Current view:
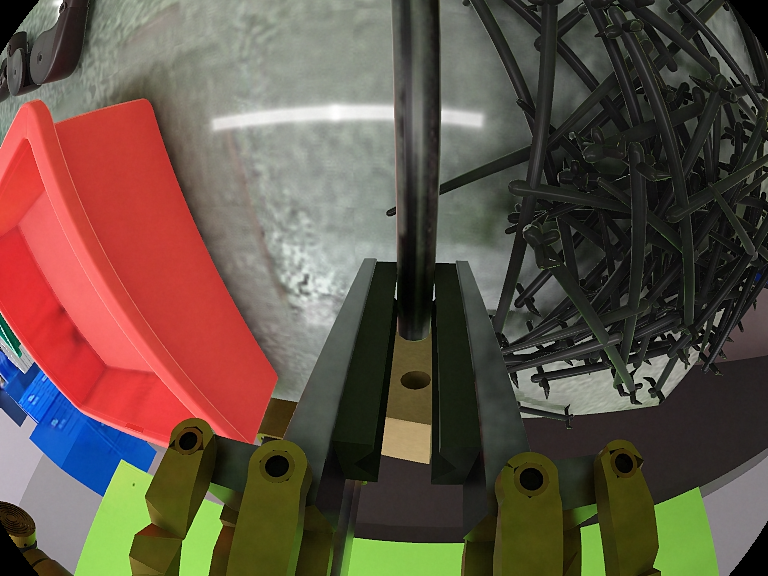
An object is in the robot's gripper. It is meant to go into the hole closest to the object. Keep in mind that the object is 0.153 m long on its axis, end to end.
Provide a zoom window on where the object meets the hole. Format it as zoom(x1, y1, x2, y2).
zoom(290, 200, 530, 440)
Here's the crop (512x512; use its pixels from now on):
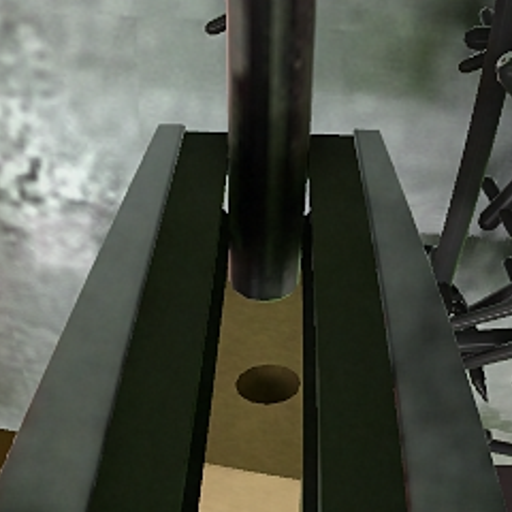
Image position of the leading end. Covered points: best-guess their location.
(263, 286)
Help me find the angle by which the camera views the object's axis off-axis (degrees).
46 deg
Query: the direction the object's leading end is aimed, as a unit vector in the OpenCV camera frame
[0.03, 0.81, 0.58]
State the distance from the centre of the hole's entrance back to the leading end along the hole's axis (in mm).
34.2 mm
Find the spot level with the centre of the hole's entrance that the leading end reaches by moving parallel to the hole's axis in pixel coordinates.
(268, 397)
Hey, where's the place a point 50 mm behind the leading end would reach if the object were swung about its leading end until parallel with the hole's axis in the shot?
(247, 27)
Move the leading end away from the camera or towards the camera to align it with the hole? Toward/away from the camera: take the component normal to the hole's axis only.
Away
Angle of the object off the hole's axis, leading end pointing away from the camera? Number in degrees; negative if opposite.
0
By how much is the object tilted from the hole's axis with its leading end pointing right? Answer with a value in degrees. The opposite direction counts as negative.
-4
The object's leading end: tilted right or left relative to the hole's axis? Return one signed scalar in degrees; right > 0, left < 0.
-4
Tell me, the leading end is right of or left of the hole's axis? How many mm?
0.0 mm
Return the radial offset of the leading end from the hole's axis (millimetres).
3.7 mm
